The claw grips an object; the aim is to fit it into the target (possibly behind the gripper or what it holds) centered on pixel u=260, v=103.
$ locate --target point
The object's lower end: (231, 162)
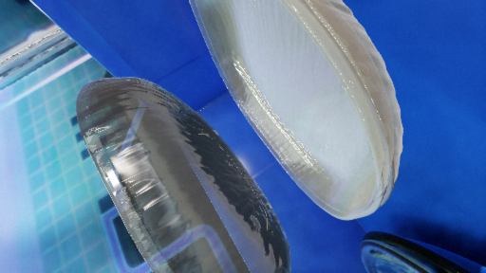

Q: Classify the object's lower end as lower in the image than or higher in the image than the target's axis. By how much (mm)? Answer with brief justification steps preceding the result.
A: Leading end at (231, 162), target at (260, 103)
Gap along the axis ≈ 31.4 mm
Pushed straight in, it lands at (275, 133)
Its miss has a component of 33.5 px toward the bottom of the picture
Scale that way ≈ 1.73 px/mm
Offset = 33.5 / 1.73 = 19.4 mm
Answer: lower, 19.4 mm
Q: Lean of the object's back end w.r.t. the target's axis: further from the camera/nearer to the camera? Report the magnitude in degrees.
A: further, 8 degrees
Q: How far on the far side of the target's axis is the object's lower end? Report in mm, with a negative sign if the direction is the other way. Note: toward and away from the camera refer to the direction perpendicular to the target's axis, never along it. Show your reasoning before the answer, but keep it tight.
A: Leading end at (231, 162), target at (260, 103)
Gap along the axis ≈ 31.4 mm
Pushed straight in, it lands at (275, 133)
Its miss has a component of 4.3 px further from the camera
Scale that way ≈ 0.39 px/mm
Offset = 4.3 / 0.39 = 11.0 mm
Answer: 11.0
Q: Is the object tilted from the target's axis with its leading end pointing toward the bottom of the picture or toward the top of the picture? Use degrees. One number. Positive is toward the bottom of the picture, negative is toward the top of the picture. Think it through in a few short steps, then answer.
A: Leading end at (231, 162)
20 mm back along its center line: (205, 183)
If it were straight, that would be at (202, 182)
The difference has a component of 3.0 px toward the bottom of the picture
At about 1.7 px/mm, that's 3.0 / 1.7 = 1.8 mm
Its back end leans asin(1.8 / 20) = 5° that way, so its leading end points toward the top of the picture
Answer: -5
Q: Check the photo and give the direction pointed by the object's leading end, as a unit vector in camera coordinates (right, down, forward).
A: [0.78, -0.62, -0.05]
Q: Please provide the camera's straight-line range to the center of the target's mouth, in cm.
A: 12.2 cm
